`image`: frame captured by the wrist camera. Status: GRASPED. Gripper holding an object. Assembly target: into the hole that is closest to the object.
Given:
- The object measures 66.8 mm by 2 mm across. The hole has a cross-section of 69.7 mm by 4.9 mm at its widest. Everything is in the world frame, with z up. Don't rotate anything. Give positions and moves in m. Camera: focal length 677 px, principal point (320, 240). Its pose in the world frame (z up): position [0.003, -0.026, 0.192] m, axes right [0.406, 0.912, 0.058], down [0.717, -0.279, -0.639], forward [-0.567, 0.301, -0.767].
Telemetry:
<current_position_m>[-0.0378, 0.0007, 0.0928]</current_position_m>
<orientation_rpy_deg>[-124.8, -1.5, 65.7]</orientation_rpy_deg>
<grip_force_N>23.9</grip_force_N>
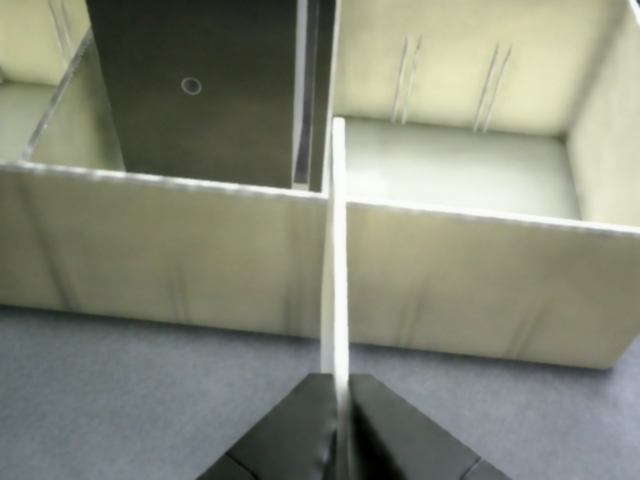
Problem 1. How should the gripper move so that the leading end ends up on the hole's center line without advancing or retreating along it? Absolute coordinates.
[-0.0431, -0.0089, 0.0921]

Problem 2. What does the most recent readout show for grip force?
23.9 N

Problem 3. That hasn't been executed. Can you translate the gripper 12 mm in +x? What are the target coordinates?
[-0.0258, 0.0007, 0.0928]
